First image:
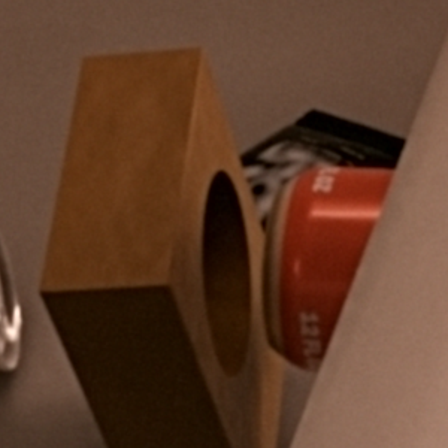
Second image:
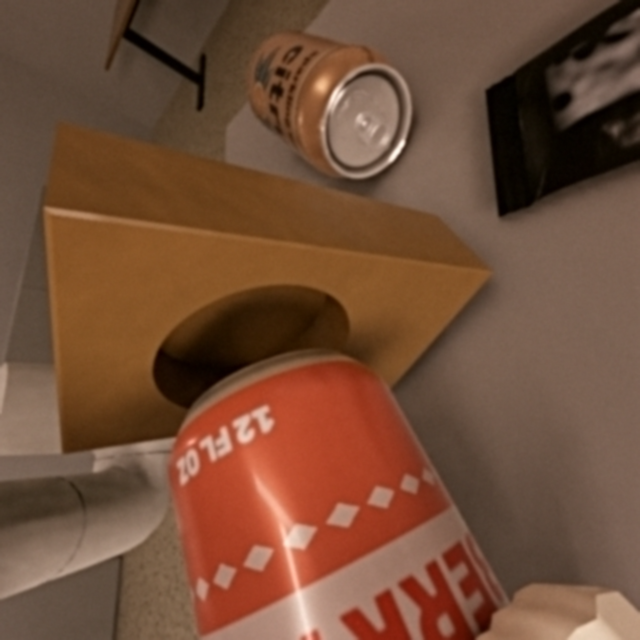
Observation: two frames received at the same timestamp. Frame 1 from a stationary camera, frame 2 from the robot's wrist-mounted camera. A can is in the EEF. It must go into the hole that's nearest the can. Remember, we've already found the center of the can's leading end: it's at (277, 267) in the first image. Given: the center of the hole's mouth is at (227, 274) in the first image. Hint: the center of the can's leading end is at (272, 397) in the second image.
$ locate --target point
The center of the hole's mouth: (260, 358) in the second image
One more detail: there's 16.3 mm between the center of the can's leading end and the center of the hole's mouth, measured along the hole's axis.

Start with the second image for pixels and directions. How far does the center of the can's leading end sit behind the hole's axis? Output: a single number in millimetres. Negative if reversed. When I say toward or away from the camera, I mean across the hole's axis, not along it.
-1.2
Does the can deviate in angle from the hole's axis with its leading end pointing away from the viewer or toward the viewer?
Toward
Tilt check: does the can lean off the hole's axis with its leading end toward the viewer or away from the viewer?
Toward
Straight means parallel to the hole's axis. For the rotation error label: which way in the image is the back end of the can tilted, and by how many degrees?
Right, 2°
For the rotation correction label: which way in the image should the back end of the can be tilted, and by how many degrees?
Left, 2°
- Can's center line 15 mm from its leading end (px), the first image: (324, 270)
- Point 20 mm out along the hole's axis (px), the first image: (289, 270)
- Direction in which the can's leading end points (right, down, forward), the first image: [-0.97, -0.05, 0.24]
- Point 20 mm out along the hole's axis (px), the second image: (277, 409)
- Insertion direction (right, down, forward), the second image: [-0.36, -0.72, 0.59]
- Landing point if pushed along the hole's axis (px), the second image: (258, 356)
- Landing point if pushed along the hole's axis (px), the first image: (227, 270)
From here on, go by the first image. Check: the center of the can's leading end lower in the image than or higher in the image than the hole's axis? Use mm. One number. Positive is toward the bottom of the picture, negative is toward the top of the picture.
-1.2
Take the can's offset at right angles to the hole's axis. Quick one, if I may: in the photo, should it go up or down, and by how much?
Down, 1.2 mm
